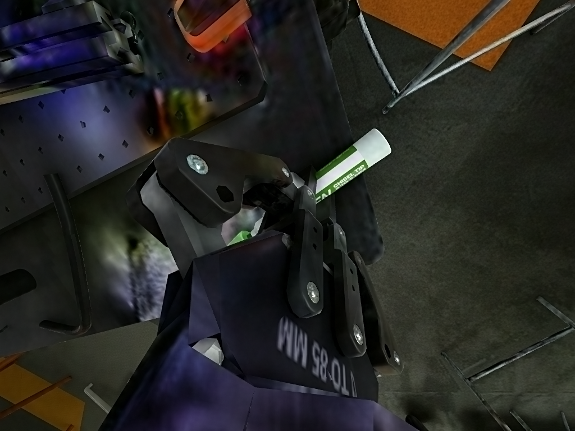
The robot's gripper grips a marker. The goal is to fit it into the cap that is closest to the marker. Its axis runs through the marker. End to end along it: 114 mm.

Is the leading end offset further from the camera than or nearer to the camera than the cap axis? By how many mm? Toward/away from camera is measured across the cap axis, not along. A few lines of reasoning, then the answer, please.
Leading end at [248, 237], cap at [249, 238]
Gap along the axis ≈ 3.3 mm
Pushed straight in, it lands at [246, 240]
Its miss has a component of 3.3 px nearer to the camera
Scale that way ≈ 0.66 px/mm
Offset = 3.3 / 0.66 = 5.0 mm
Final answer: 5.0 mm nearer
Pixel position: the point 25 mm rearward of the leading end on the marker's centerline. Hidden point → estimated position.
[273, 219]
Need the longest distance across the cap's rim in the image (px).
17
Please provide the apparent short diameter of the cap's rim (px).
9
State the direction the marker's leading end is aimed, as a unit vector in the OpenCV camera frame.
[-0.78, 0.56, 0.29]
